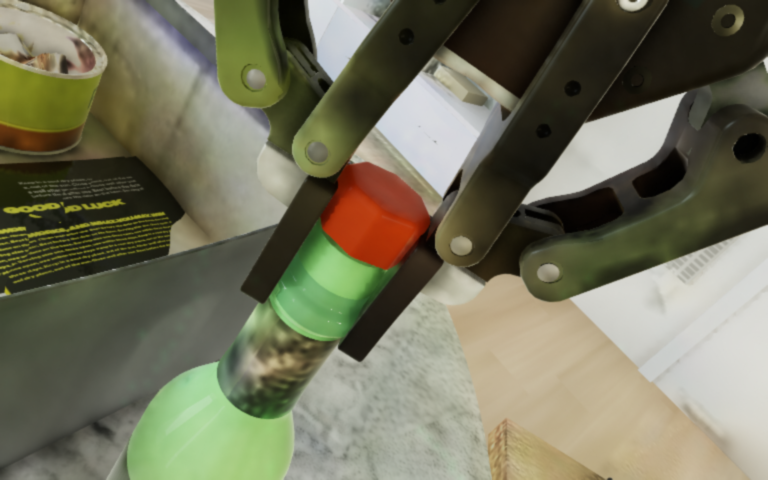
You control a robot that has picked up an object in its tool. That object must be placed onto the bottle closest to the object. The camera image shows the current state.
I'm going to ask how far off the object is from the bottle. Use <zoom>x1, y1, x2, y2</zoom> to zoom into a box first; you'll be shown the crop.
<zoom>280, 170, 430, 320</zoom>
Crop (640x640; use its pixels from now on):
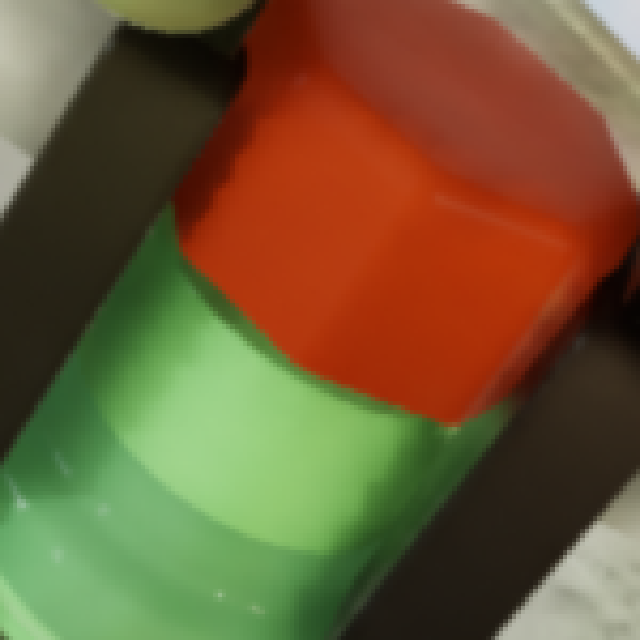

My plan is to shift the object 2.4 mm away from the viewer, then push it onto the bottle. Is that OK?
Yes. It's already straight, so go ahead.

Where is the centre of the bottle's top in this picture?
(329, 284)

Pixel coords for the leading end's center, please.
(348, 270)

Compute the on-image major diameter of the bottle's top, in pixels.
376 px

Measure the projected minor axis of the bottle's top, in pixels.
182 px

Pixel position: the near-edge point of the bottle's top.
(273, 364)

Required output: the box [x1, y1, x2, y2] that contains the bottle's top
[162, 158, 487, 420]

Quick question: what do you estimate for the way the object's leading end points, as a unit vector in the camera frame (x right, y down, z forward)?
[-0.52, 0.72, 0.46]

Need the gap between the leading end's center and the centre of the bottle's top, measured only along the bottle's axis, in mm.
2.8 mm

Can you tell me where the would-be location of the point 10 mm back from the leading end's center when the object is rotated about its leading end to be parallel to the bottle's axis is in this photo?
(439, 138)

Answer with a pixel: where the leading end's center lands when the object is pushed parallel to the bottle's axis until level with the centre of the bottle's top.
(324, 305)
